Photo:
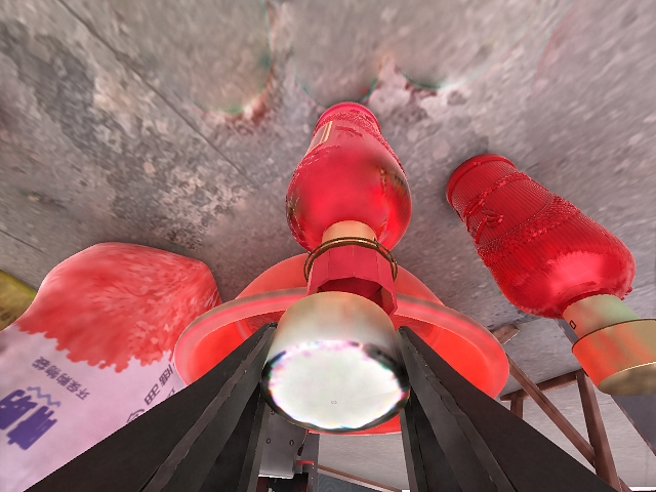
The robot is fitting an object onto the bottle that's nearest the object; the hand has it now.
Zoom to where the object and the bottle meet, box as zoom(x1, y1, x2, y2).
zoom(230, 240, 430, 440)
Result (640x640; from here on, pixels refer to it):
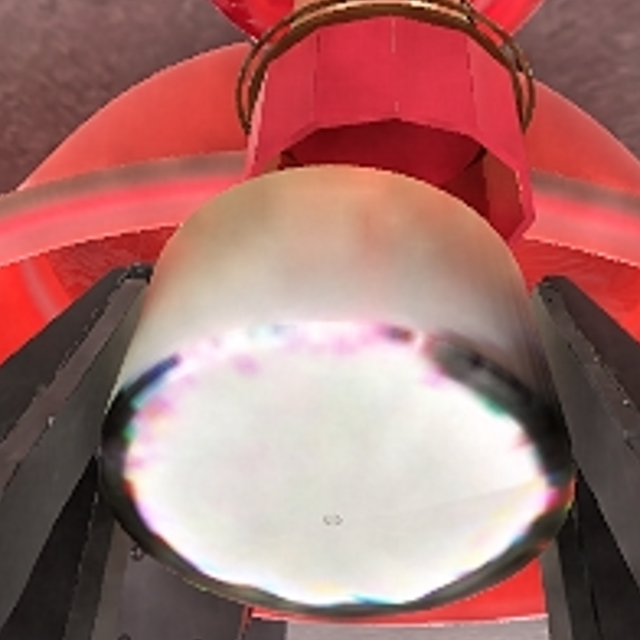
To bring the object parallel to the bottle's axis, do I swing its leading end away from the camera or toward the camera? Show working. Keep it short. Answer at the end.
If it were straight, the object would be seen about 60° from end-on
It's seen about 48° from end-on
Its tail end leans 60 - 48 = 12° toward the camera, so its leading end points away from the camera
=> Toward
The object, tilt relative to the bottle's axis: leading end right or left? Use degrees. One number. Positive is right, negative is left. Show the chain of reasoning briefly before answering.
Leading end at x=336, y=312
20 mm back along its center line: x=332, y=471
If it were straight, that would be at x=331, y=493
The difference has a component of 1.9 px right
At about 9.88 px/mm, that's 1.9 / 9.88 = 0.2 mm
Its tail end leans asin(0.2 / 20) = 1° that way, so its leading end points left
=> -1
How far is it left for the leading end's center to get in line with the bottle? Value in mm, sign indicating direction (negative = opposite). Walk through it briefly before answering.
Leading end at x=336, y=312, bottle at x=386, y=213
Gap along the axis ≈ 14.9 mm
Pushed straight on, it lands at x=340, y=210
Its miss has a component of 46.3 px left
Scale that way ≈ 7.33 px/mm
Offset = 46.3 / 7.33 = 6.3 mm
=> -6.3
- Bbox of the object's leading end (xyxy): [152, 161, 526, 433]
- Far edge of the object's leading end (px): x=339, y=433
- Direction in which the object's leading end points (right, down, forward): [0.05, -0.46, 0.89]
